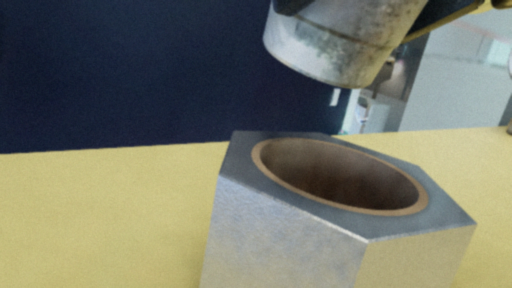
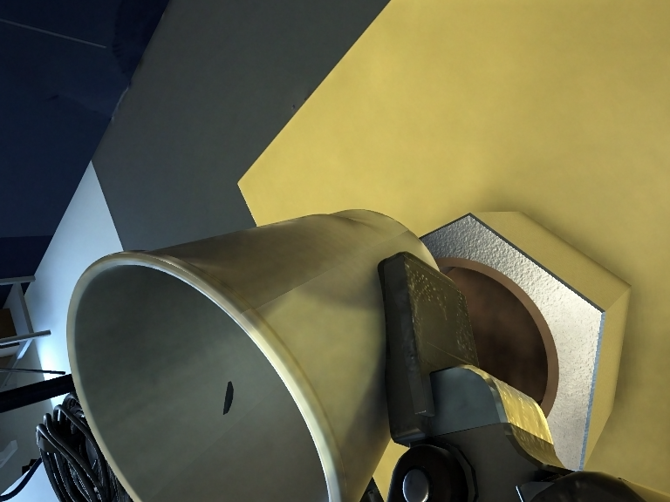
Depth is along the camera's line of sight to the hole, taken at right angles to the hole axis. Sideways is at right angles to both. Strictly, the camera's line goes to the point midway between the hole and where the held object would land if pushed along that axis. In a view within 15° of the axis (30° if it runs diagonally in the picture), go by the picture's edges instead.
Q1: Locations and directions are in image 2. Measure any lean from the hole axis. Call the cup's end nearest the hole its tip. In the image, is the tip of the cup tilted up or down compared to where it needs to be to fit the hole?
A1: up

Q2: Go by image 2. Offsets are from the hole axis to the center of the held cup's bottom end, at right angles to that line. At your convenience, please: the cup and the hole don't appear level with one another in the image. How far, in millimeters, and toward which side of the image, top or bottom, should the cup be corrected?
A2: Toward the bottom, 29.4 mm

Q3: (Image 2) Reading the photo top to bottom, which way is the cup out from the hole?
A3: Toward the top
